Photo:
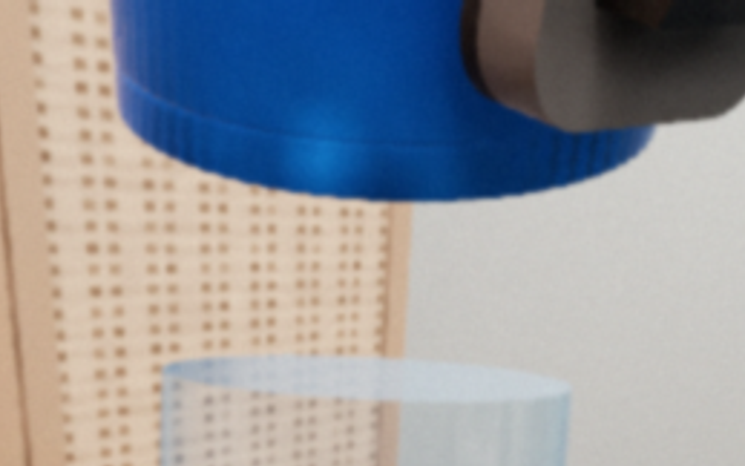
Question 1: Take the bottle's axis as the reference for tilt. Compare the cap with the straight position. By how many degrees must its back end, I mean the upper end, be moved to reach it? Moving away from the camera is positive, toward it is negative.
+19°

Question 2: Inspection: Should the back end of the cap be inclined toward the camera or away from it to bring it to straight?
The back end should be inclined 19° away from the camera.
